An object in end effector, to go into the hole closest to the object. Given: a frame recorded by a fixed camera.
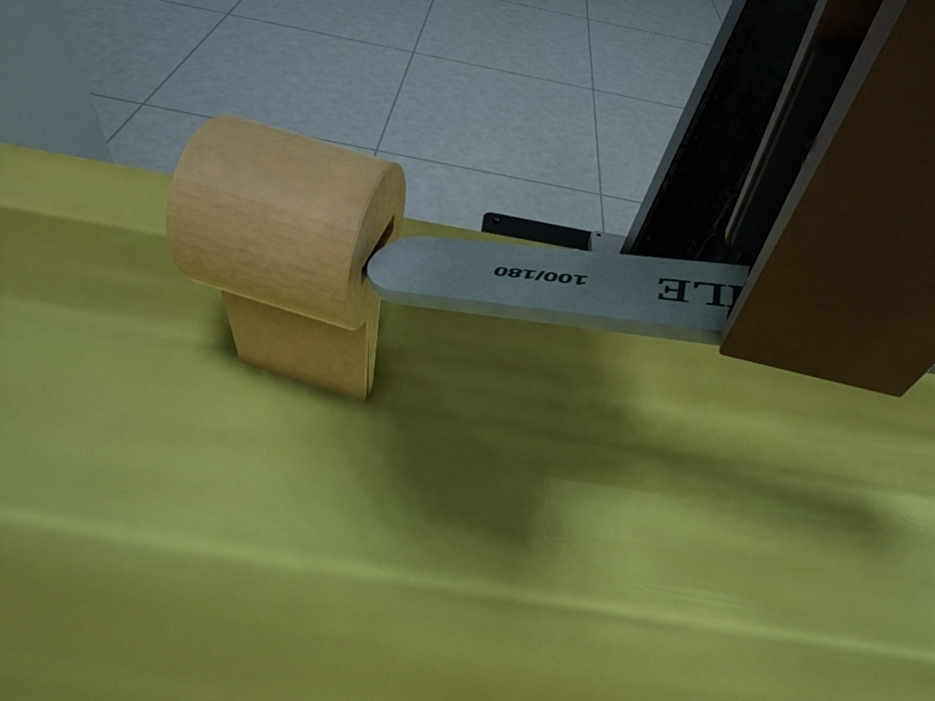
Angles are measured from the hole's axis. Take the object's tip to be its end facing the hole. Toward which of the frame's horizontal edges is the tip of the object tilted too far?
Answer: Toward the bottom edge
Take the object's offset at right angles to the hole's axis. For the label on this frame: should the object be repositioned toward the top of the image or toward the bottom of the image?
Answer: Top
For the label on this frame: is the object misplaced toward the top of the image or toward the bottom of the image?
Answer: Bottom
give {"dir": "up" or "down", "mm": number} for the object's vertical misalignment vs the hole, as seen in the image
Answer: {"dir": "down", "mm": 4}
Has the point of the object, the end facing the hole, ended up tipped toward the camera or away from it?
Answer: Away from it
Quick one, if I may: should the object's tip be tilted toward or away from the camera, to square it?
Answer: Toward
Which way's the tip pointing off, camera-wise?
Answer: Away from the camera.
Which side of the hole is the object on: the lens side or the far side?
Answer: the lens side
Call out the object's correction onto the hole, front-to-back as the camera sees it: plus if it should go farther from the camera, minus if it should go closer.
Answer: +11 mm
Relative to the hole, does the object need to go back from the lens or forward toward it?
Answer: Back from the lens, 11 mm.
